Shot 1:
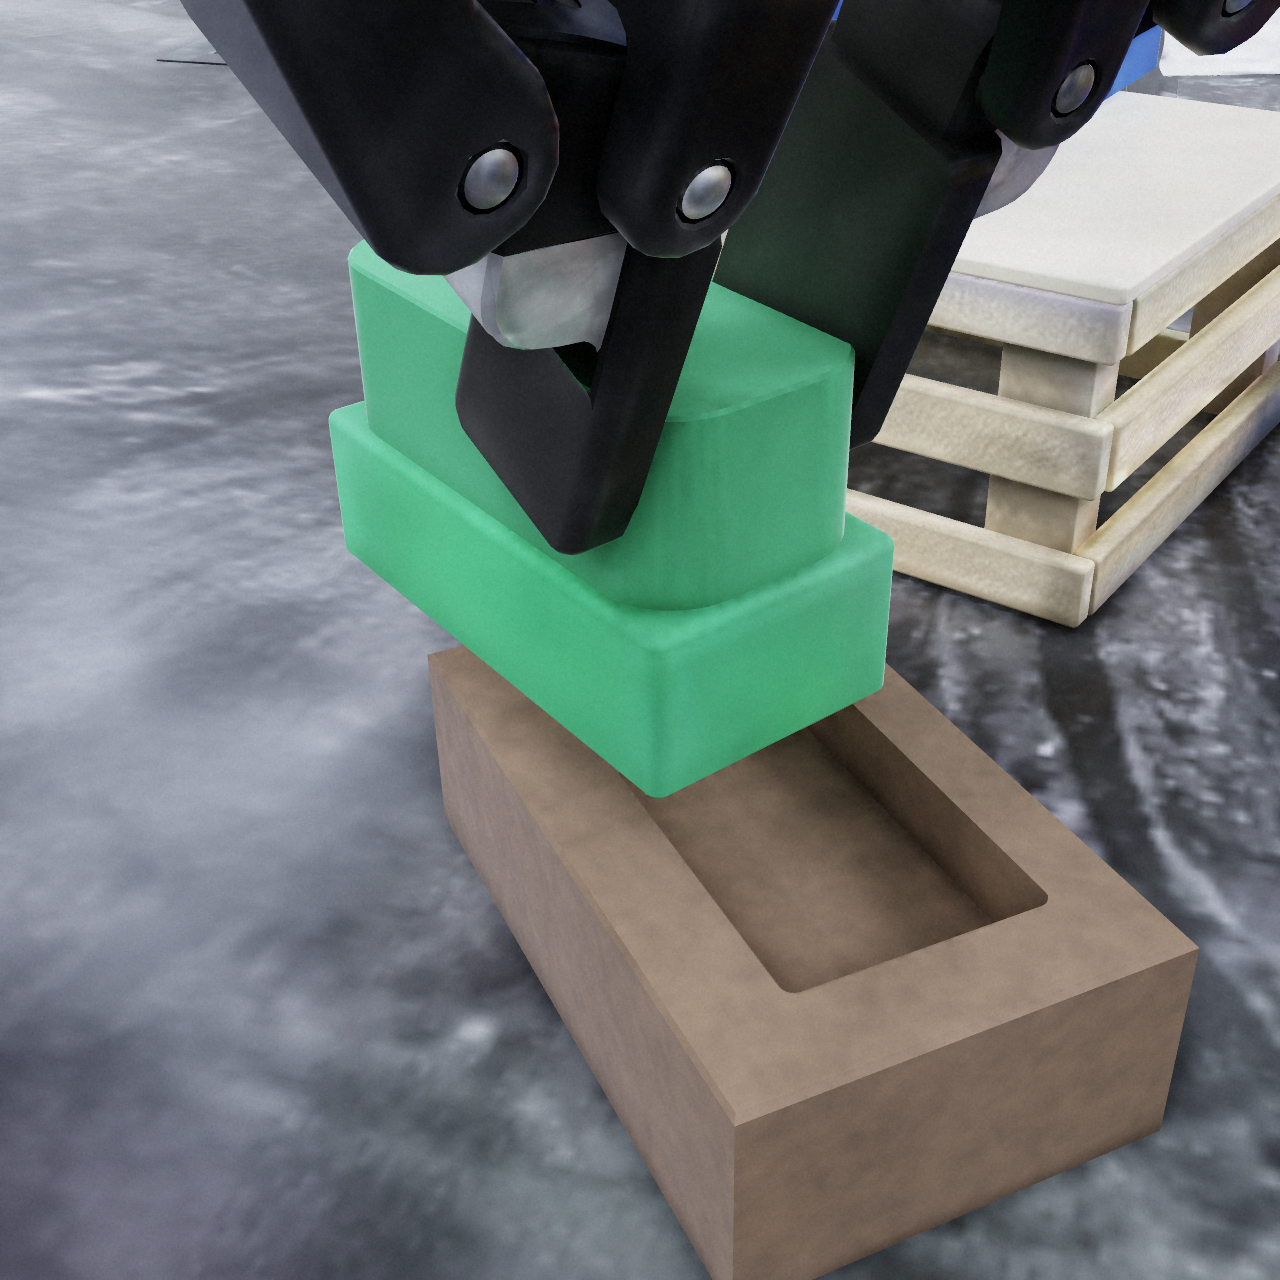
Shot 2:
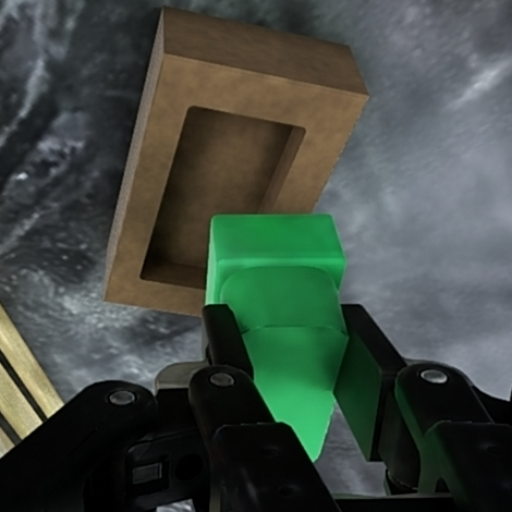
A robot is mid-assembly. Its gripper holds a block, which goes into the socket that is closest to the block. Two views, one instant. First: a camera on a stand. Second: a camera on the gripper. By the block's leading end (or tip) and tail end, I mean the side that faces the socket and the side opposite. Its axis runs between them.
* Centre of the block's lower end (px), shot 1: (595, 611)
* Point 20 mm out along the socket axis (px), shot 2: (219, 257)
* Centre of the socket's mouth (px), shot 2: (214, 211)
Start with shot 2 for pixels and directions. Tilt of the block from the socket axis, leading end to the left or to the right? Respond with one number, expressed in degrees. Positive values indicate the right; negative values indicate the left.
-1
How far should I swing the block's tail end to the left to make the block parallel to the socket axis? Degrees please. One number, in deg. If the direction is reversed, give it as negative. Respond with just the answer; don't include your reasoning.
1
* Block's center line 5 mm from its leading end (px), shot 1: (594, 574)
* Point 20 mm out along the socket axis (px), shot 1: (779, 634)
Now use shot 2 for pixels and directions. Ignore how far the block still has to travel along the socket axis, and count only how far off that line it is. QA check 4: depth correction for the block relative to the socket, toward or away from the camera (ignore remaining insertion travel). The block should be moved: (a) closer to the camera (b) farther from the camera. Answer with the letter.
a
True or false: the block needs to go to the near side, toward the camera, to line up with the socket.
True
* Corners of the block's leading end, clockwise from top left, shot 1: (341, 546), (551, 471), (889, 686), (655, 803)
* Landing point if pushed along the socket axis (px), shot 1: (601, 752)
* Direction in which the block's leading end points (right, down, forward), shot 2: [0.00, -0.71, 0.71]
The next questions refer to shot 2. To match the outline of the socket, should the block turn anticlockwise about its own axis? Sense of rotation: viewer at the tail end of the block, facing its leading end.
No
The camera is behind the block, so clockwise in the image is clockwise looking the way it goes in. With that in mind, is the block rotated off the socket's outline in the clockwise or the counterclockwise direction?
It's rotated off in the counterclockwise direction.
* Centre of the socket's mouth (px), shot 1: (775, 778)
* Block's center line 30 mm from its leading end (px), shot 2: (273, 381)
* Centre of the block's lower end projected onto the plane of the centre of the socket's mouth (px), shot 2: (253, 254)
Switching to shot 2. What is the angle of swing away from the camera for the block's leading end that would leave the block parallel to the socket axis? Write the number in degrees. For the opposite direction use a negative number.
-1
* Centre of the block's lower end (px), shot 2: (259, 300)
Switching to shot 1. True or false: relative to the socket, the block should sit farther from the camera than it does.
False
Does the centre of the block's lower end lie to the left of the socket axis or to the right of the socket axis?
Left
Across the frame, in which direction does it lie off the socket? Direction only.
left
